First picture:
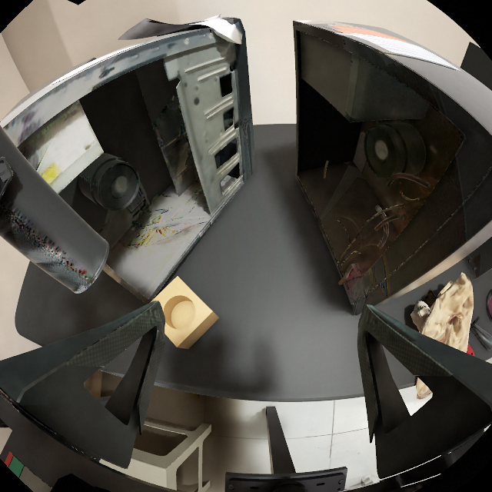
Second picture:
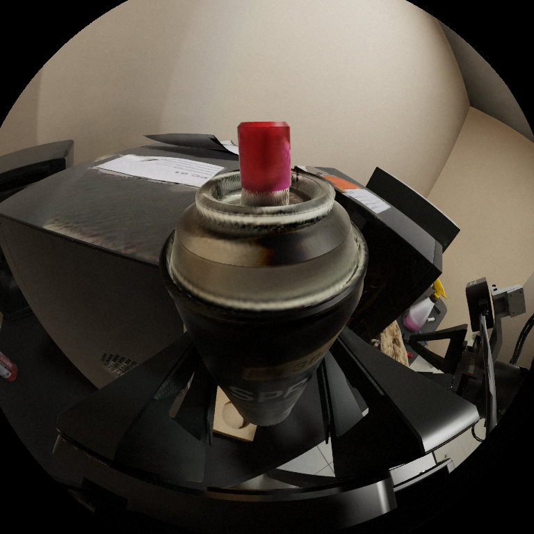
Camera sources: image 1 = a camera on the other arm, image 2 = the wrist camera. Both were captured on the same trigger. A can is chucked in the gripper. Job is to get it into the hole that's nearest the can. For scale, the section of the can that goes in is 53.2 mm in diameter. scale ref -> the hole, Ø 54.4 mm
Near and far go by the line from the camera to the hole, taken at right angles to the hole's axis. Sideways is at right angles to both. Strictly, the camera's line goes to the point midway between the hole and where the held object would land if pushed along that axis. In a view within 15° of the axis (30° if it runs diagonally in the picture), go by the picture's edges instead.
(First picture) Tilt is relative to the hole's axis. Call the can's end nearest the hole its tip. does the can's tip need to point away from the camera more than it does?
yes

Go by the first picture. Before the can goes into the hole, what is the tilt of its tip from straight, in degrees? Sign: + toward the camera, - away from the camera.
+17°

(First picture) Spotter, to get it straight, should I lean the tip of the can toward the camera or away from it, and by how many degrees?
Away from the camera, 17°

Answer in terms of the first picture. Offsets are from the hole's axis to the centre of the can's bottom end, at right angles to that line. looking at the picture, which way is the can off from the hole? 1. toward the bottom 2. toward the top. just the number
1

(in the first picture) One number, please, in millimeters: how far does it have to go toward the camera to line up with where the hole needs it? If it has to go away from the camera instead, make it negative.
+12 mm

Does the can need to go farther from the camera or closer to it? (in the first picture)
Closer to the camera, by 12 mm.
